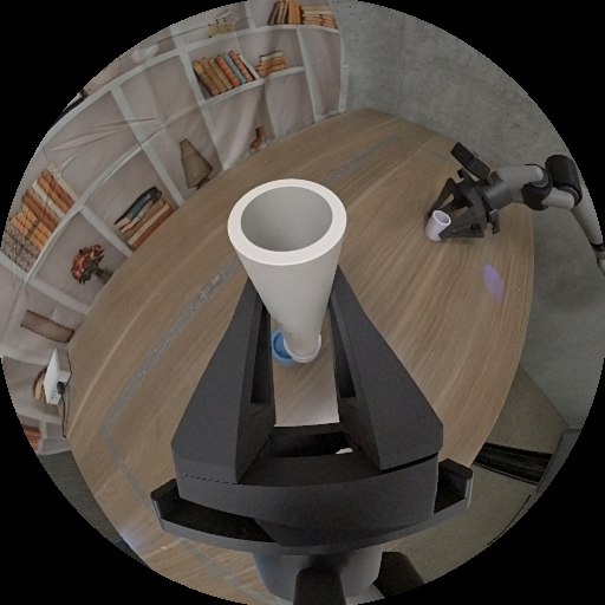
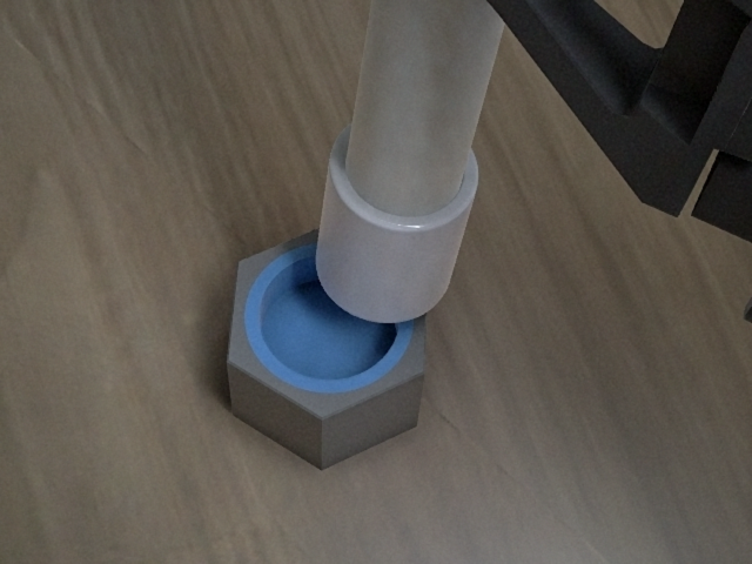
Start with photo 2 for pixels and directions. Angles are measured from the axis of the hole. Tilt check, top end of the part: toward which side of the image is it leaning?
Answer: Right

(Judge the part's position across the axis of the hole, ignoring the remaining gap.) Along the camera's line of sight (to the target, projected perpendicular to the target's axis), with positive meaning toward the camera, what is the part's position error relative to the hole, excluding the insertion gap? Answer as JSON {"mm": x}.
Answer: {"mm": -12}

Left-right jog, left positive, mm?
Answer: 12 mm

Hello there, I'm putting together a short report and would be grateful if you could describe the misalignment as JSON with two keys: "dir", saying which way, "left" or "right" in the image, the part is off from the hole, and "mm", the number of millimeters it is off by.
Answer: {"dir": "right", "mm": 12}

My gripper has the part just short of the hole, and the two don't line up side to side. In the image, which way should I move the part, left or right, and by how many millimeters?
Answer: Left, 12 mm

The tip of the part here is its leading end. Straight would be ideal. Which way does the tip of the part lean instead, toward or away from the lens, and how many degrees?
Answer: Toward the lens, 3°
